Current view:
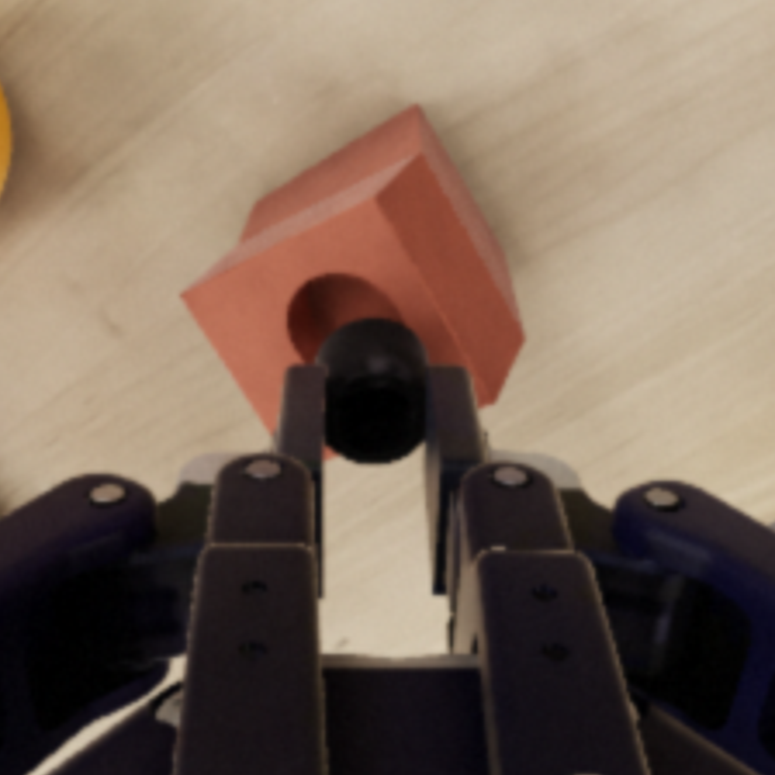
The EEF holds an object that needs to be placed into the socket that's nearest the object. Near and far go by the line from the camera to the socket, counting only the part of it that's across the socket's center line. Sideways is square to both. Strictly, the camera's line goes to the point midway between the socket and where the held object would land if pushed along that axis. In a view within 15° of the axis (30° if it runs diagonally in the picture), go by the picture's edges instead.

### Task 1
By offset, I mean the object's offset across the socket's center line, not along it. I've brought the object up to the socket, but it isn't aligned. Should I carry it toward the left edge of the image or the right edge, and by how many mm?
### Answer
The left edge, 7.7 mm

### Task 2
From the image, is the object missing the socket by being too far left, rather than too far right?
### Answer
No

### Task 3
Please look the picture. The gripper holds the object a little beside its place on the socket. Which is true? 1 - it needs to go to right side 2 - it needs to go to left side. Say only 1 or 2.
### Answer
2

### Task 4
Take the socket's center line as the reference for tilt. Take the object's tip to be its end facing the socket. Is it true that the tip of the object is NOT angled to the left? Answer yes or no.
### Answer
no
